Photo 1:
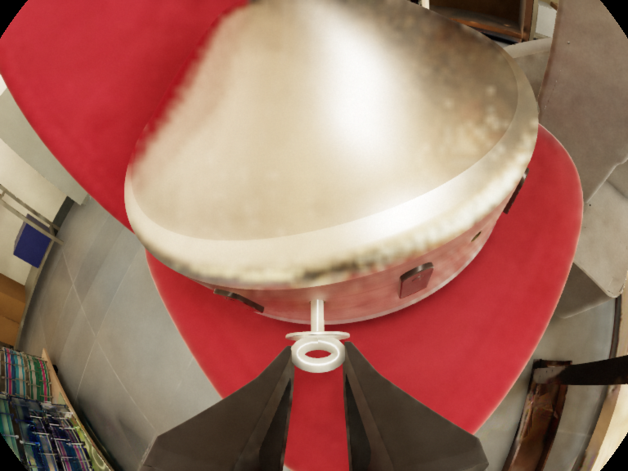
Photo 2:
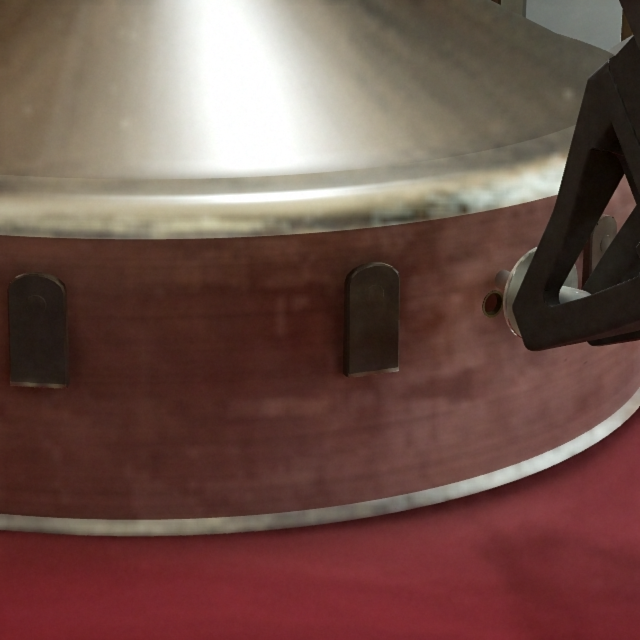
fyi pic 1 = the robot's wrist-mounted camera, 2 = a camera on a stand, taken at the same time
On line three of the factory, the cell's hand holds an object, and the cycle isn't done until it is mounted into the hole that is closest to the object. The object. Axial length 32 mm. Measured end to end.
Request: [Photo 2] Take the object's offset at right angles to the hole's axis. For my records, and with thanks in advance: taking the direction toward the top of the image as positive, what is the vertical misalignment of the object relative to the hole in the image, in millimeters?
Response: +7.3 mm

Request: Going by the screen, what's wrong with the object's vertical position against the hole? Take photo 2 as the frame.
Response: It's high
